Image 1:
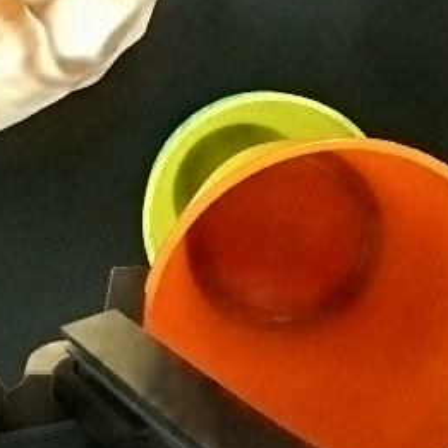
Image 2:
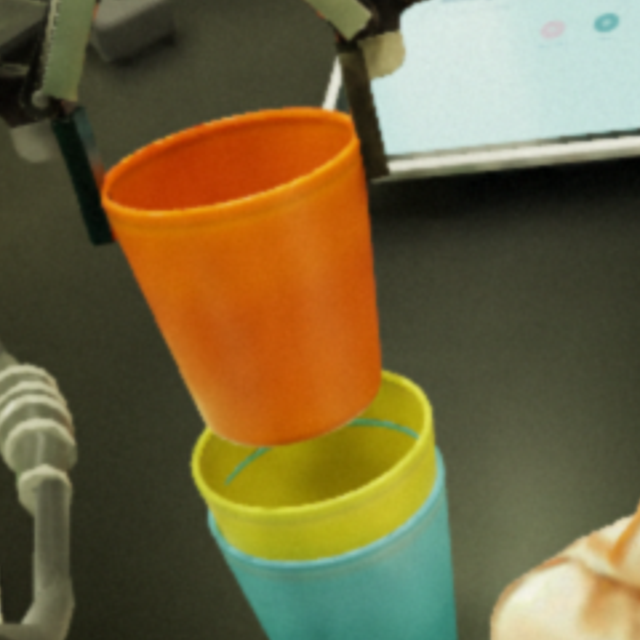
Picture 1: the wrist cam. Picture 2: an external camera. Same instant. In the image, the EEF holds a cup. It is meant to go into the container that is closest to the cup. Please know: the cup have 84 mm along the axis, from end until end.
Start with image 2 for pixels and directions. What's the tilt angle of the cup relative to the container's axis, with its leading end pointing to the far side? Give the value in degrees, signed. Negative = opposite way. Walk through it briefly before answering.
If it were straight, the cup would be seen about 58° from end-on
It's seen about 63° from end-on
Its rear end leans 63 - 58 = 5° to the far side, so its leading end points to the near side
So: -5
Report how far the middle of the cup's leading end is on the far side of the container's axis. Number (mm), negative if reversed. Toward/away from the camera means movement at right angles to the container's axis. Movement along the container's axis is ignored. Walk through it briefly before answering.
Leading end at (296,407), container at (310,435)
Gap along the axis ≈ 9.4 mm
Pushed straight in, it lands at (303,431)
Its miss has a component of 5.1 px to the far side
Scale that way ≈ 1.71 px/mm
Offset = 5.1 / 1.71 = 3.0 mm
So: +3.0
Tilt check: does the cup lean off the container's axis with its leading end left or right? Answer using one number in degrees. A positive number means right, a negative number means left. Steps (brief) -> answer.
Leading end at (296,407)
50 mm back along its center line: (257,263)
If it were straight, that would be at (254,269)
The difference has a component of 4.1 px right
At about 3.37 px/mm, that's 4.1 / 3.37 = 1.2 mm
Its rear end leans asin(1.2 / 50) = 1° that way, so its leading end points left
So: -1
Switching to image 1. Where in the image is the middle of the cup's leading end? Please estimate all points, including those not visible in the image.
(283,236)
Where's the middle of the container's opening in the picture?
(272,222)
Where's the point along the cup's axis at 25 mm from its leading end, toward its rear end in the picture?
(296,259)
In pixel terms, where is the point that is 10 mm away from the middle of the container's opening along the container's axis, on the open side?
(277,227)
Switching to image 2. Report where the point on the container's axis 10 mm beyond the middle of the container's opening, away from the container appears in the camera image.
(302,409)
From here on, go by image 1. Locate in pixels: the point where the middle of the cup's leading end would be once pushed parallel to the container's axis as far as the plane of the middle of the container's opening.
(278,231)
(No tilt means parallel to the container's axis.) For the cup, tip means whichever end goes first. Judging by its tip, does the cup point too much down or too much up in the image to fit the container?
up
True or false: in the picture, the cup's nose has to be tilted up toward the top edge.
False
